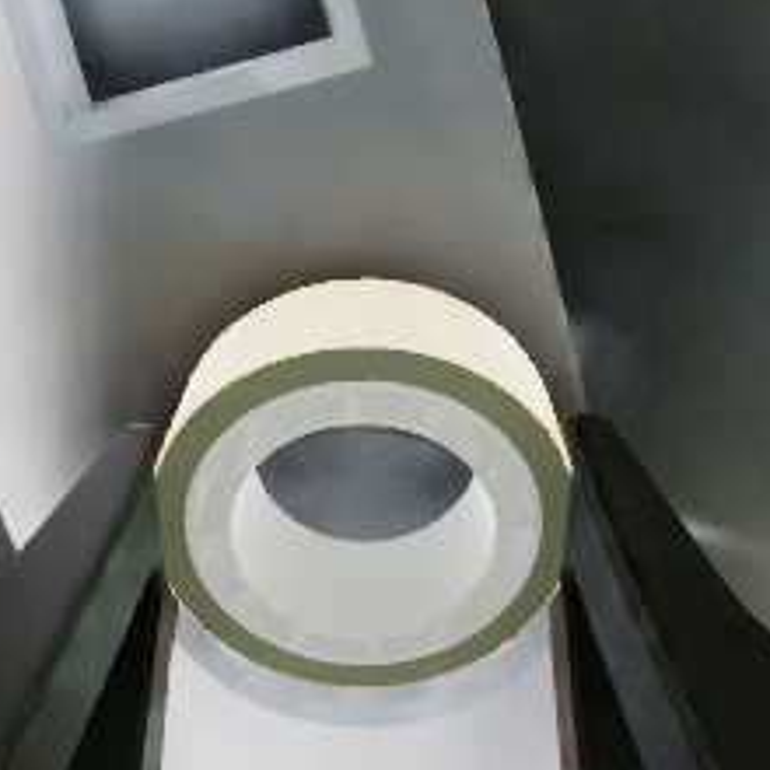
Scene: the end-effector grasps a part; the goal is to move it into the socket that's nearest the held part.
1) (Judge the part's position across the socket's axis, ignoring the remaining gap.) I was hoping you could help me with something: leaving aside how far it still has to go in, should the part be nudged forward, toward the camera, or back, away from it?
back
